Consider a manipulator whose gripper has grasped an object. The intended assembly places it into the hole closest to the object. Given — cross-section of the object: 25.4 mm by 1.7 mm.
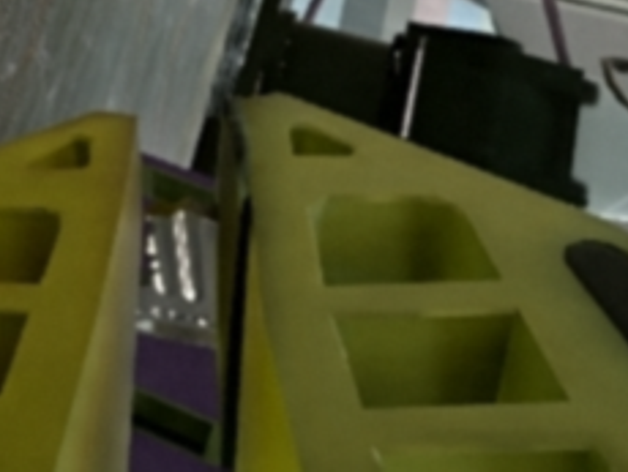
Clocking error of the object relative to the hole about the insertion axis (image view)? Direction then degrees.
CCW 12 deg

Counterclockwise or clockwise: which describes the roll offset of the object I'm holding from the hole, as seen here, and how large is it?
Counterclockwise, 12°.

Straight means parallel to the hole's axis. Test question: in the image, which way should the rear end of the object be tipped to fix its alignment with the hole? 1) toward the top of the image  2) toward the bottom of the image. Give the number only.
1

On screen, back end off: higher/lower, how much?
Lower, 4°

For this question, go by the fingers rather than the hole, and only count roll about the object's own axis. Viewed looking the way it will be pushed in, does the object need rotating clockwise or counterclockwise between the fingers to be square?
counterclockwise

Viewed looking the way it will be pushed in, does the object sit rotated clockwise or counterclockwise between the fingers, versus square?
clockwise

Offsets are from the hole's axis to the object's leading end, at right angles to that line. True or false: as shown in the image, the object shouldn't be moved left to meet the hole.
False

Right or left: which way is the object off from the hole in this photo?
It's off to the right.

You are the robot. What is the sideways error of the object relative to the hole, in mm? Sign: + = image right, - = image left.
+11.6 mm

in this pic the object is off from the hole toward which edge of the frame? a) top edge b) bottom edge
b

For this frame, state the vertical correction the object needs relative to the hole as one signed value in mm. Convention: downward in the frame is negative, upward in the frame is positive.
+6.4 mm

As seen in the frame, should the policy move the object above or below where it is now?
Above
